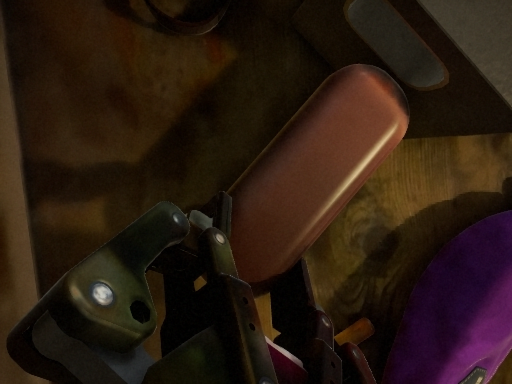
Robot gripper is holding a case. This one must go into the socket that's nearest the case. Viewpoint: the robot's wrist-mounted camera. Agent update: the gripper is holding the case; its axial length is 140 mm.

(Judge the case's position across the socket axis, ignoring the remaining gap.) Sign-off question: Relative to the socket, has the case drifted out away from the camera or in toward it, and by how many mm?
Out away from the camera, 25 mm
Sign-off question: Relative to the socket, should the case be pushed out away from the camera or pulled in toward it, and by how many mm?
In toward the camera, 25 mm
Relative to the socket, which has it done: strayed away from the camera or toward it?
away
